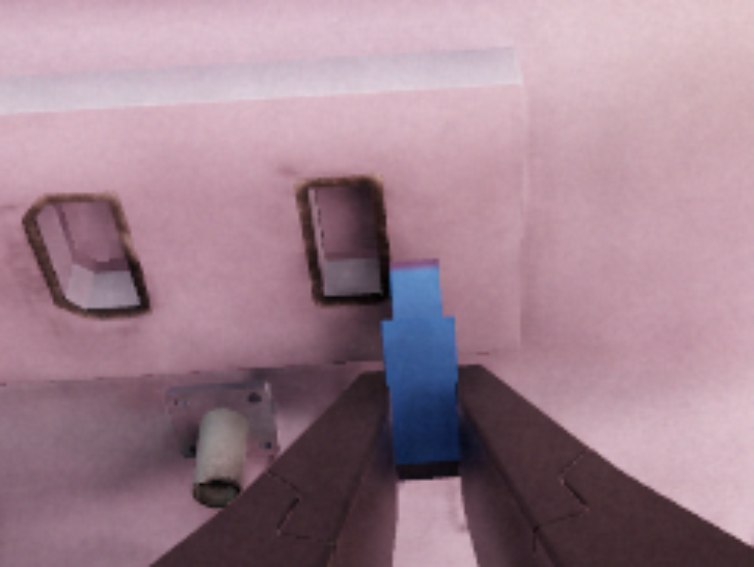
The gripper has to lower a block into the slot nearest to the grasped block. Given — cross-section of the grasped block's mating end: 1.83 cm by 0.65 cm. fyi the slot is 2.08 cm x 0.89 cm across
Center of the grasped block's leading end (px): (416, 286)
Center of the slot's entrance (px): (346, 244)
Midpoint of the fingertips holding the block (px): (429, 388)
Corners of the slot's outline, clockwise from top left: (306, 188), (371, 184), (382, 295), (323, 299)
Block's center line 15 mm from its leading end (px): (423, 389)
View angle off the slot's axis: 40.4 deg
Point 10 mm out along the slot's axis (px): (346, 292)
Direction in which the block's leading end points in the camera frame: [-0.07, -0.94, 0.32]
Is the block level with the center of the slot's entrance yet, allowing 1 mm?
No
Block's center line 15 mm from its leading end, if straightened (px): (420, 364)
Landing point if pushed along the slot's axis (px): (414, 251)
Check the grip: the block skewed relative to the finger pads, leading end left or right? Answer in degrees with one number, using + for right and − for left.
0.0
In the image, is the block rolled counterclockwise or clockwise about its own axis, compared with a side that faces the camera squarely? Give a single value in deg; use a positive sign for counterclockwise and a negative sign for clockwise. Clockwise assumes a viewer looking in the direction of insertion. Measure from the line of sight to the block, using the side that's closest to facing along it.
0.5
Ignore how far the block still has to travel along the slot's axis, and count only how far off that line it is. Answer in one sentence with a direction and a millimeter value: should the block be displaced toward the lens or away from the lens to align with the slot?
It should be displaced 2 mm toward the lens.
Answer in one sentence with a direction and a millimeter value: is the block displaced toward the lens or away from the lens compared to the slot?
It is displaced 2 mm away from the lens.
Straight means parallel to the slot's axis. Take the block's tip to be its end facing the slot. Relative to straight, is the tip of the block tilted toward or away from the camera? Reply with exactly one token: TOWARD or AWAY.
TOWARD
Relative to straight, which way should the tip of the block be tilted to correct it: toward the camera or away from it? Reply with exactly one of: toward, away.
away
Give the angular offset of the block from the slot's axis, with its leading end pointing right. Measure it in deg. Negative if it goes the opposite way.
-1.4
